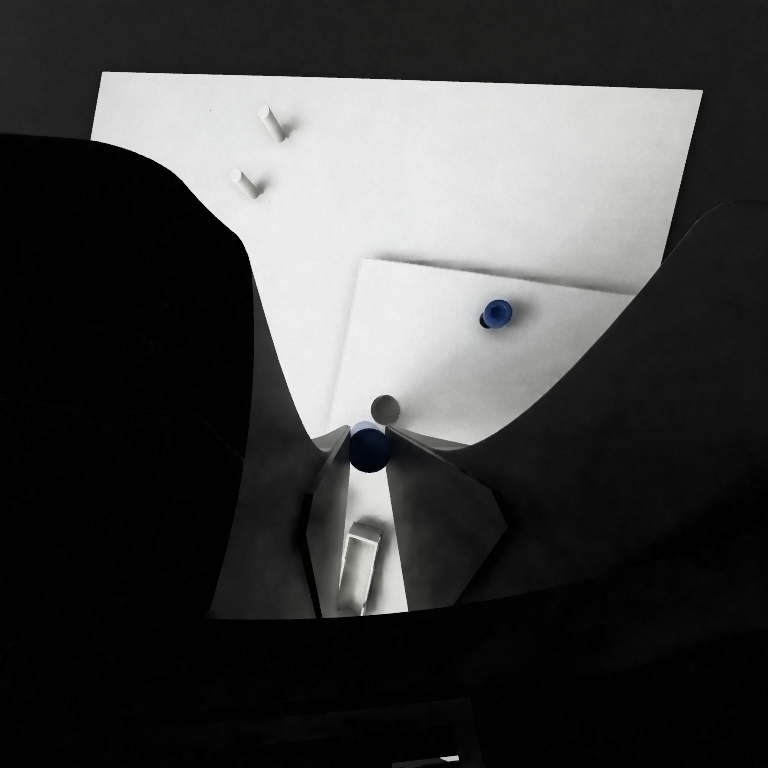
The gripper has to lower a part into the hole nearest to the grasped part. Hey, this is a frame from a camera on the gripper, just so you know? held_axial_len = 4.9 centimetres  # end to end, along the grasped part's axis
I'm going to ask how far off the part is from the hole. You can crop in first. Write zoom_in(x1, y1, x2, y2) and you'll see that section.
zoom_in(260, 340, 430, 510)
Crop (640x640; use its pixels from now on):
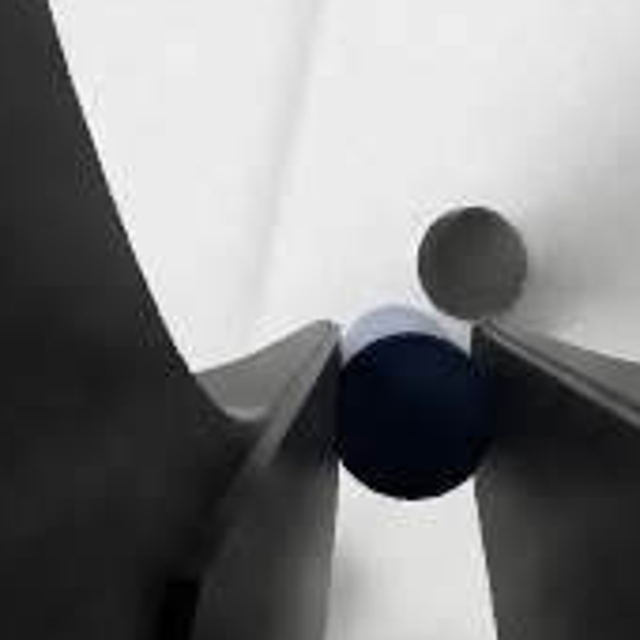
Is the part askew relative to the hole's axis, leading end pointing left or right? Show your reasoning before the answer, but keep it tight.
Leading end at (396, 362)
30 mm back along its center line: (405, 390)
If it were straight, that would be at (330, 407)
The difference has a component of 71.7 px right
At about 8.76 px/mm, that's 71.7 / 8.76 = 8.2 mm
Its rear end leans asin(8.2 / 30) = 16° that way, so its leading end points left
So: Left
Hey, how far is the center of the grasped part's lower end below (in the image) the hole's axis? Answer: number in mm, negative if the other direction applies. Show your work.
Leading end at (396, 362), hole at (472, 264)
Gap along the axis ≈ 12.6 mm
Pushed straight in, it lands at (417, 348)
Its miss has a component of 85.7 px down in the image
Scale that way ≈ 6.78 px/mm
Offset = 85.7 / 6.78 = 12.6 mm
So: 12.6
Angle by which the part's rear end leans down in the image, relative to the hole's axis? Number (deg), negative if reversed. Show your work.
Leading end at (396, 362)
30 mm back along its center line: (405, 390)
If it were straight, that would be at (330, 407)
The difference has a component of 17.1 px up in the image
At about 9.06 px/mm, that's 17.1 / 9.06 = 1.9 mm
Its rear end leans asin(1.9 / 30) = 4° that way, so its leading end points down in the image
So: -4
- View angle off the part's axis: 6°
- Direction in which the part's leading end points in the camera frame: [-0.09, 0.07, 0.99]
